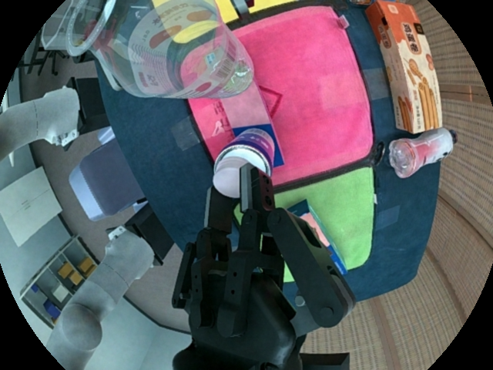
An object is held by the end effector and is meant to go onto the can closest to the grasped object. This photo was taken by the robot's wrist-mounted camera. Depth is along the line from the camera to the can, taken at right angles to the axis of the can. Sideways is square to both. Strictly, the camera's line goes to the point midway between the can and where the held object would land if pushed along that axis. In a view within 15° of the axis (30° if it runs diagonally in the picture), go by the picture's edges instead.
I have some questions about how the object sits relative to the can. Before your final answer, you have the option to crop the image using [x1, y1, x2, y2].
[200, 110, 310, 220]
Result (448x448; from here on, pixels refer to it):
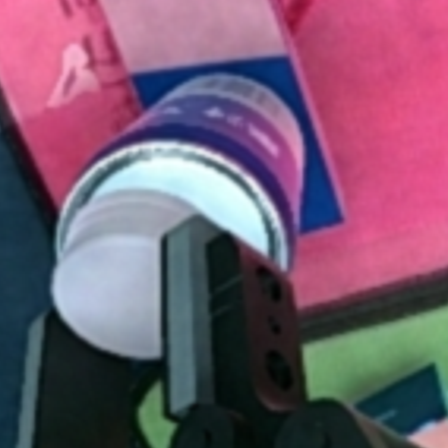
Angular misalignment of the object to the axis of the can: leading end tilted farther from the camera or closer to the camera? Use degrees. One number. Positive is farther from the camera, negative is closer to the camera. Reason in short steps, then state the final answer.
Leading end at [146, 252]
10 mm back along its center line: [138, 286]
If it were straight, that would be at [134, 272]
The difference has a component of 12.5 px farther from the camera
At about 4.66 px/mm, that's 12.5 / 4.66 = 2.7 mm
Its rear end leans asin(2.7 / 10) = 16° that way, so its leading end points closer to the camera
Answer: -16
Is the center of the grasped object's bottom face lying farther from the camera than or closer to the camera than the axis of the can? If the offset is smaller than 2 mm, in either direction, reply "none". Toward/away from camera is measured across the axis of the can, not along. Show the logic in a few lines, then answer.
Leading end at [146, 252], can at [170, 254]
Gap along the axis ≈ 11.2 mm
Pushed straight on, it lands at [157, 234]
Its miss has a component of 11.2 px closer to the camera
Scale that way ≈ 4.22 px/mm
Offset = 11.2 / 4.22 = 2.7 mm
Answer: closer
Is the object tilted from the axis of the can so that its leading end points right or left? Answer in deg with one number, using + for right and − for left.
-11
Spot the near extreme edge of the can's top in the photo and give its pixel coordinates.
[218, 170]
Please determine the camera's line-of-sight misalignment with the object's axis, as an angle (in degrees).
42°
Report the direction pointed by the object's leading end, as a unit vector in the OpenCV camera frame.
[0.11, -0.70, 0.70]
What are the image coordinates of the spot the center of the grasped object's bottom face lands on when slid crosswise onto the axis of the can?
[160, 274]
